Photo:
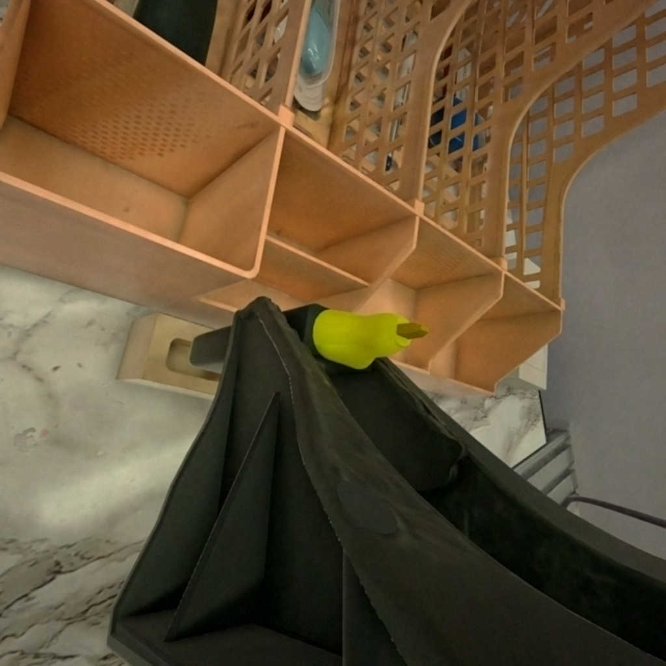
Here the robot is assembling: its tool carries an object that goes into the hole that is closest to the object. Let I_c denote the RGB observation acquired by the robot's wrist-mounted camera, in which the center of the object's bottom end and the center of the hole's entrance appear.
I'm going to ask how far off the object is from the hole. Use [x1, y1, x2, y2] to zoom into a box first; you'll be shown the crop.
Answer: [140, 190, 460, 510]
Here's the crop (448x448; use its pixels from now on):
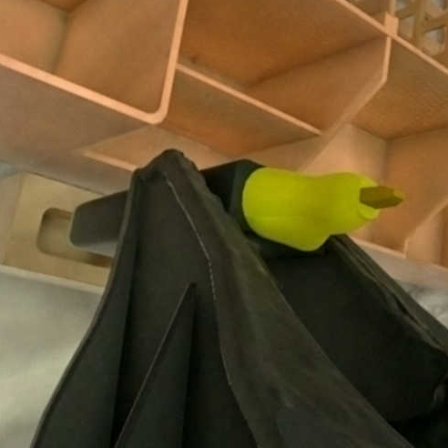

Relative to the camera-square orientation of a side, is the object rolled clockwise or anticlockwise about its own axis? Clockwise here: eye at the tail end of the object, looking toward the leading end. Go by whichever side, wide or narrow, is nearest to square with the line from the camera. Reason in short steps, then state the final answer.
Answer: Across its leading end, its midline runs from [104, 255] to [114, 214]
Square to the camera, that would run from [112, 256] to [106, 213]
So it's rolled about 22° clockwise
So: clockwise

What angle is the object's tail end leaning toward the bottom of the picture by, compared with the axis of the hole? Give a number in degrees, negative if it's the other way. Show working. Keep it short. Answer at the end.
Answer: Leading end at [109, 234]
50 mm back along its center line: [214, 220]
If it were straight, that would be at [214, 223]
The difference has a component of 3.1 px toward the top of the picture
At about 4.61 px/mm, that's 3.1 / 4.61 = 0.7 mm
Its tail end leans asin(0.7 / 50) = 1° that way, so its leading end points toward the bottom of the picture
So: -1

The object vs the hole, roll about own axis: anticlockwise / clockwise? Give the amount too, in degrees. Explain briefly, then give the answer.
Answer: Across its leading end, its midline runs from [104, 255] to [114, 214]
Matched to the hole, that would run from [104, 255] to [114, 214]
So it's rolled about 0°
So: 0 deg

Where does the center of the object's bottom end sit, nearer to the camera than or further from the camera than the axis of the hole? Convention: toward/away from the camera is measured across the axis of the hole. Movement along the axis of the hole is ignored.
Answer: nearer

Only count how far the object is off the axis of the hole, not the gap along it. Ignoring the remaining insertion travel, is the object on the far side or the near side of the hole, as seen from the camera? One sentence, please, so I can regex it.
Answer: It is on the near side.
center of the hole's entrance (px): [82, 238]
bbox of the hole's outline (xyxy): [33, 204, 125, 271]
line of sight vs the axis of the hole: 24 deg
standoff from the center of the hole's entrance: 24.4 mm
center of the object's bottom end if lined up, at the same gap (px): [118, 235]
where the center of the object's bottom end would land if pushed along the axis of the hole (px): [73, 238]
